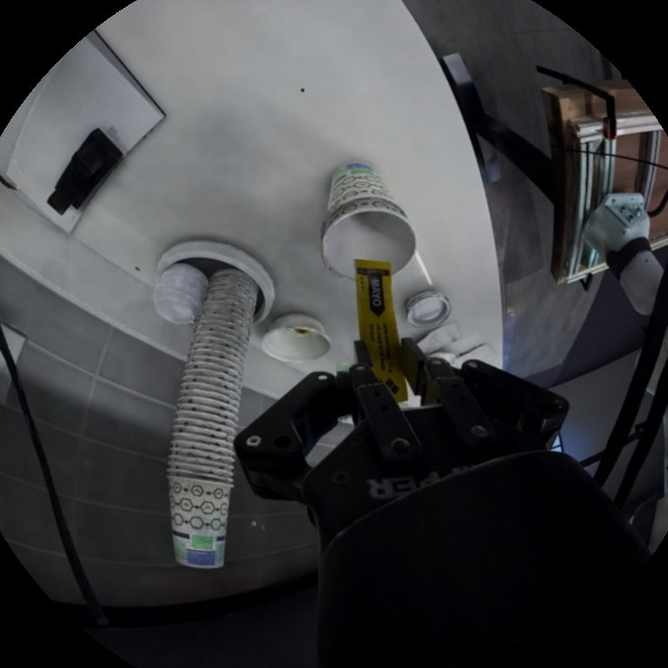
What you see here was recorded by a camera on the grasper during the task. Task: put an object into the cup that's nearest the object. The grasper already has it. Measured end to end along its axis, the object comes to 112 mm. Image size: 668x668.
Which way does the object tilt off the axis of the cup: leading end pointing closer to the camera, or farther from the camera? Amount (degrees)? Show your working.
Leading end at (372, 260)
50 mm back along its center line: (379, 317)
If it were straight, that would be at (381, 311)
The difference has a component of 6.1 px farther from the camera
At about 0.84 px/mm, that's 6.1 / 0.84 = 7.3 mm
Its back end leans asin(7.3 / 50) = 8° that way, so its leading end points closer to the camera
Answer: 8 degrees closer
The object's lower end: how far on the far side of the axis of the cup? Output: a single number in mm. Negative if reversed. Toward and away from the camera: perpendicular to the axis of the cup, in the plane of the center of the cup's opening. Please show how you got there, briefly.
Leading end at (372, 260), cup at (369, 249)
Gap along the axis ≈ 31.7 mm
Pushed straight in, it lands at (367, 235)
Its miss has a component of 14.3 px closer to the camera
Scale that way ≈ 0.85 px/mm
Offset = 14.3 / 0.85 = 16.8 mm
Answer: -16.8
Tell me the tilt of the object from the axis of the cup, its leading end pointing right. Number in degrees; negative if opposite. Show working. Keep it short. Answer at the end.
Leading end at (372, 260)
50 mm back along its center line: (379, 317)
If it were straight, that would be at (381, 311)
The difference has a component of 3.2 px left
At about 1.46 px/mm, that's 3.2 / 1.46 = 2.2 mm
Its back end leans asin(2.2 / 50) = 3° that way, so its leading end points right
Answer: 3
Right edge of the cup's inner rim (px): (415, 242)
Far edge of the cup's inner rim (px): (375, 279)
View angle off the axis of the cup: 41 degrees
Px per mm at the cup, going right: 1.1
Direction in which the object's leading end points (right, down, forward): [-0.03, -0.92, 0.39]
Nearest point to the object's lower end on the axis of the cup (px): (374, 274)
